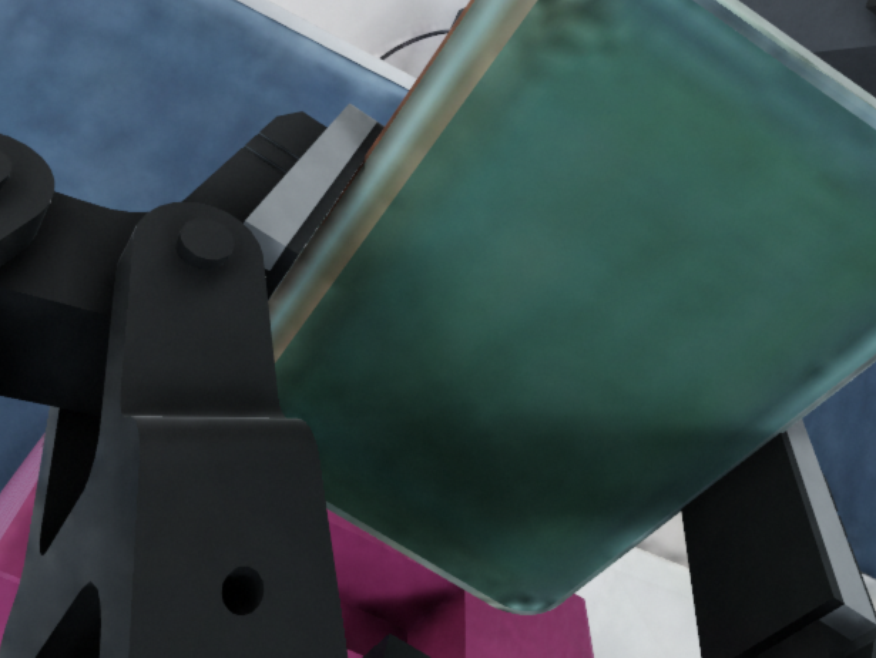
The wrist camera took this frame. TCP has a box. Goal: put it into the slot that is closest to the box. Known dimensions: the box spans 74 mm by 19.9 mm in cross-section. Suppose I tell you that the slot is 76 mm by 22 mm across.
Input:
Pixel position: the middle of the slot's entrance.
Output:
(324, 575)
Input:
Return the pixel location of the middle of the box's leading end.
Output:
(376, 483)
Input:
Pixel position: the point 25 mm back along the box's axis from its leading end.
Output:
(444, 409)
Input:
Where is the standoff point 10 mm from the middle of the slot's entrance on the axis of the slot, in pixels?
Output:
(352, 550)
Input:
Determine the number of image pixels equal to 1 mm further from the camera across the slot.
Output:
4.3
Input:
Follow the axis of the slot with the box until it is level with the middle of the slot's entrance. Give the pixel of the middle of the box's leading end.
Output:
(296, 555)
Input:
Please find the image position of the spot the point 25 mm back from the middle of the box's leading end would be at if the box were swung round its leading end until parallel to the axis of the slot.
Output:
(458, 409)
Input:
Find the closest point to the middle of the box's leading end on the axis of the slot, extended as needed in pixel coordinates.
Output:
(405, 504)
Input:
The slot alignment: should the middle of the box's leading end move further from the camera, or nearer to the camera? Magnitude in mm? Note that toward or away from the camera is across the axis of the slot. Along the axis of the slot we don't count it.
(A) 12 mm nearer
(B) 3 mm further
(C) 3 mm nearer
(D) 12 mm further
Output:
B
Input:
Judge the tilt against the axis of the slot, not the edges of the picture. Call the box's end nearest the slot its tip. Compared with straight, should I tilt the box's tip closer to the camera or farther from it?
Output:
Closer to the camera.
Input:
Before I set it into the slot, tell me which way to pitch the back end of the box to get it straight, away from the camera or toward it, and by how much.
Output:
Away from the camera by 7°
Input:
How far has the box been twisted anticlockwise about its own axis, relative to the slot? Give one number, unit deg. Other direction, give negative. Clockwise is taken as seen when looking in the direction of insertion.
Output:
-9
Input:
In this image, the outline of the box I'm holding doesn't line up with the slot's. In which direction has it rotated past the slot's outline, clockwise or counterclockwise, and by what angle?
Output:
Clockwise, 9°.
